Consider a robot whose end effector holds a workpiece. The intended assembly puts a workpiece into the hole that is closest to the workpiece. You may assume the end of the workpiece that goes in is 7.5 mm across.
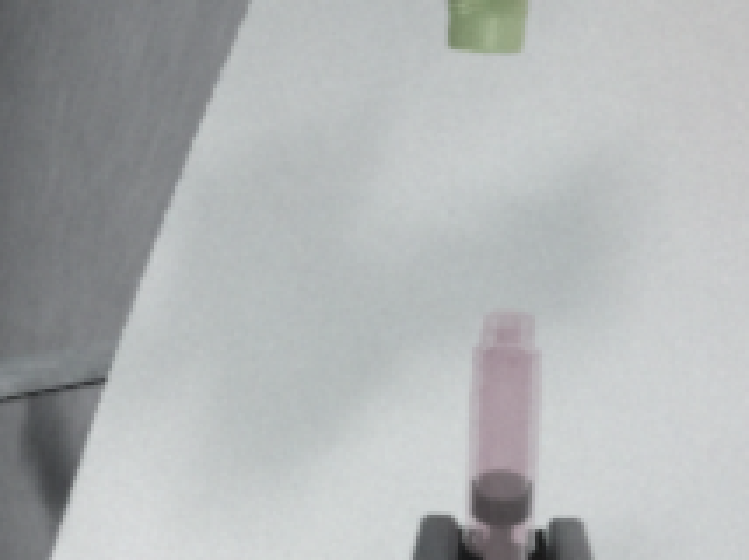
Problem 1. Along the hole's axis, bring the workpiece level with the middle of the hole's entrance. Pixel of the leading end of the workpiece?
[524, 68]

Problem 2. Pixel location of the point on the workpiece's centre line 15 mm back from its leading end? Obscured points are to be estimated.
[503, 448]

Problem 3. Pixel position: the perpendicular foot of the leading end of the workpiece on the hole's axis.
[473, 269]

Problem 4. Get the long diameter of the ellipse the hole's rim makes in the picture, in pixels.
65

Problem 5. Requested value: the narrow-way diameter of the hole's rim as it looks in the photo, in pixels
7

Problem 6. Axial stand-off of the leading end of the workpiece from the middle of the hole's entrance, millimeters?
25.3 mm

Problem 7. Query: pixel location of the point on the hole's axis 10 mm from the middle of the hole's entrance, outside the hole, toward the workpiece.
[480, 139]

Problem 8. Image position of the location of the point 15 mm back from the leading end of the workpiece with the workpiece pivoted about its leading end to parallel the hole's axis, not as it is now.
[501, 449]

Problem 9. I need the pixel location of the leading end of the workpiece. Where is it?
[509, 319]

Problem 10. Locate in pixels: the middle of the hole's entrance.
[485, 49]

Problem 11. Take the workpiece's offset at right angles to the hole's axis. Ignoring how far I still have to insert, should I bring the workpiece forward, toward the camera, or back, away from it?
I should bring it back.

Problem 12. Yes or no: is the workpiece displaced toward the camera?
Yes

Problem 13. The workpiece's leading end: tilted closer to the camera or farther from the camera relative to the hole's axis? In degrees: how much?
1° closer

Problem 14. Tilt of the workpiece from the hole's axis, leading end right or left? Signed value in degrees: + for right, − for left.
-1
